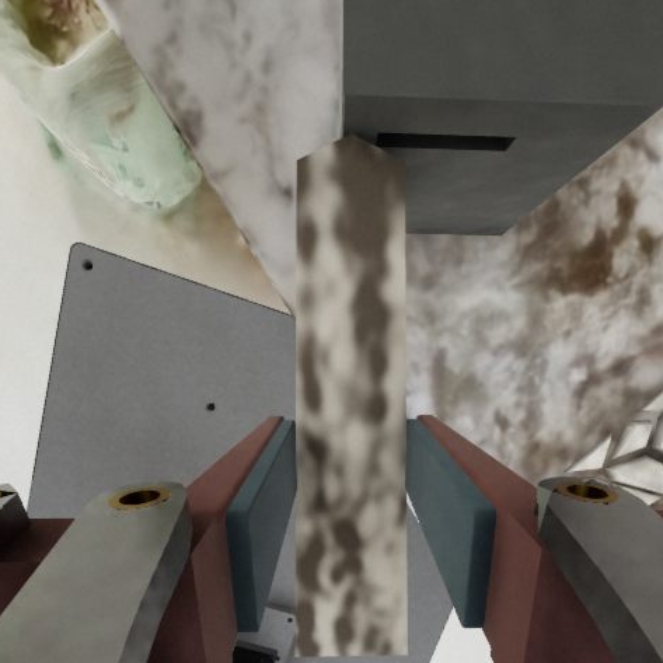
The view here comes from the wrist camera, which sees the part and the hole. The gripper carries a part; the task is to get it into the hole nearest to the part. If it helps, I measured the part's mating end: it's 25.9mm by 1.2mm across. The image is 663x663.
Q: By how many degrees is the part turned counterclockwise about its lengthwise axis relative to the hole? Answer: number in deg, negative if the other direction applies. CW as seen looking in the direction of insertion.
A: 1
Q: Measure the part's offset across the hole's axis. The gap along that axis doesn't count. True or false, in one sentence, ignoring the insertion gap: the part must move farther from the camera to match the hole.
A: True, it must move farther from the camera.
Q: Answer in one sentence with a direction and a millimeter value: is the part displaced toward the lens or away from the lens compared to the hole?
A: It is displaced 5 mm toward the lens.
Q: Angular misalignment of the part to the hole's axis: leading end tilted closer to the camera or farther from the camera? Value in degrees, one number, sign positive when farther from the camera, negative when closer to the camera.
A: -5
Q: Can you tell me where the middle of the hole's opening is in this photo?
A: (444, 142)
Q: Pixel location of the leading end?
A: (350, 134)
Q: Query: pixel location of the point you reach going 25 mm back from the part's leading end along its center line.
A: (351, 260)
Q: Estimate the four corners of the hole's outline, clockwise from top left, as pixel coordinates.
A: (377, 132), (516, 137), (505, 151), (375, 146)
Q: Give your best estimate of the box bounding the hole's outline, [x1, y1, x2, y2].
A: [375, 132, 516, 151]
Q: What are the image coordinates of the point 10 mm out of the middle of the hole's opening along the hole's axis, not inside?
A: (441, 191)
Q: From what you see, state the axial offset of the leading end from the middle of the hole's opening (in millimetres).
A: 0
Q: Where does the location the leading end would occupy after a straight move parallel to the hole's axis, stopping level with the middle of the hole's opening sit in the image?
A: (350, 134)
